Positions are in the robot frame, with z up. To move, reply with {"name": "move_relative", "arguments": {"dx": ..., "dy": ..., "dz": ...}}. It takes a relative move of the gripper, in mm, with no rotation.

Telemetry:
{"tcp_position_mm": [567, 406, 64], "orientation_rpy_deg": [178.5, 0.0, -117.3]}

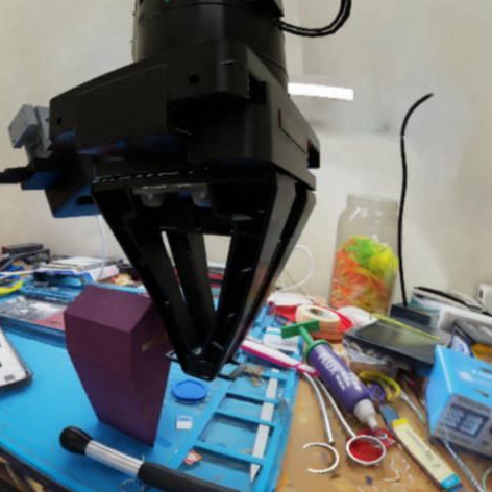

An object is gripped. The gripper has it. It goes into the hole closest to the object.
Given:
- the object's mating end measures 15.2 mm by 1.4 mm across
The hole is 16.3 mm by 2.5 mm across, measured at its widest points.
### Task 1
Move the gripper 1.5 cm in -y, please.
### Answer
{"name": "move_relative", "arguments": {"dx": 0, "dy": -15, "dz": 0}}
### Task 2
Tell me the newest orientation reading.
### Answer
[178.5, 0.0, -117.3]
